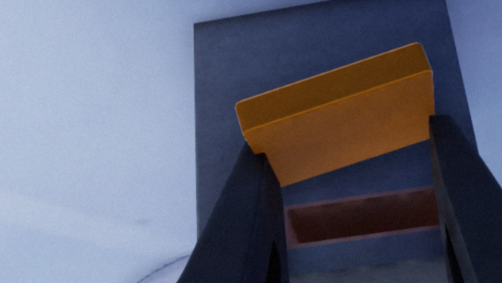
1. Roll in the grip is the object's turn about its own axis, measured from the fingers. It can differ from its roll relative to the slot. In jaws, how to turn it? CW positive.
+11.6°

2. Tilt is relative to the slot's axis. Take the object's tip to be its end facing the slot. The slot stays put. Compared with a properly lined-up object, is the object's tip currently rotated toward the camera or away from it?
The tip is rotated 11.6° away from the camera.

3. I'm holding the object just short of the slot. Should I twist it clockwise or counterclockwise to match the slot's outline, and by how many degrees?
Clockwise, 10.1 degrees.
